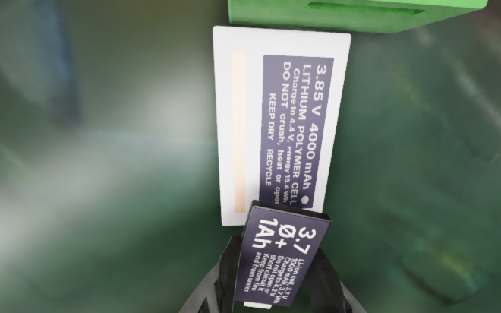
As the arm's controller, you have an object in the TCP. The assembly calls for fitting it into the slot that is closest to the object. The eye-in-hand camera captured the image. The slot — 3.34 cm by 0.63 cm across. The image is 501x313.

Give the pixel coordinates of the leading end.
(292, 209)

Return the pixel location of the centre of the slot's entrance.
(364, 9)

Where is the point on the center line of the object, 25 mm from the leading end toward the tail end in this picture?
(274, 257)

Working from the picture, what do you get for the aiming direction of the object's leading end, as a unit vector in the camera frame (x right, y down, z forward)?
[0.26, -0.88, -0.40]

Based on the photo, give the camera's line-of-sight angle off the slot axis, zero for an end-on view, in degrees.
77°

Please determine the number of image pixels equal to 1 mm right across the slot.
3.8

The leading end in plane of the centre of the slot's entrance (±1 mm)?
No

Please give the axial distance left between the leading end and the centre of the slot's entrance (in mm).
64.4 mm

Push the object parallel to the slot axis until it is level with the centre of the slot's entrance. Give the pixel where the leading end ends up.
(315, 4)

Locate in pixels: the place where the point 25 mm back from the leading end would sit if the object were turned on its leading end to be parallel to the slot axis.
(287, 259)

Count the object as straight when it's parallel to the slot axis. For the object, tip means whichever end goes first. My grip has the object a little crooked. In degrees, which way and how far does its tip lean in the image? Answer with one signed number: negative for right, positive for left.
-13°

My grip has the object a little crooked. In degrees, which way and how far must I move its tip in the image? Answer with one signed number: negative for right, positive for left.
13°

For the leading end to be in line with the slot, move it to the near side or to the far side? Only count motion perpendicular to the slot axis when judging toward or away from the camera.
Far side

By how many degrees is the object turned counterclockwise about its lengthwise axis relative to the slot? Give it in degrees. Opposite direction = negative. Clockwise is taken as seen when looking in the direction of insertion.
2
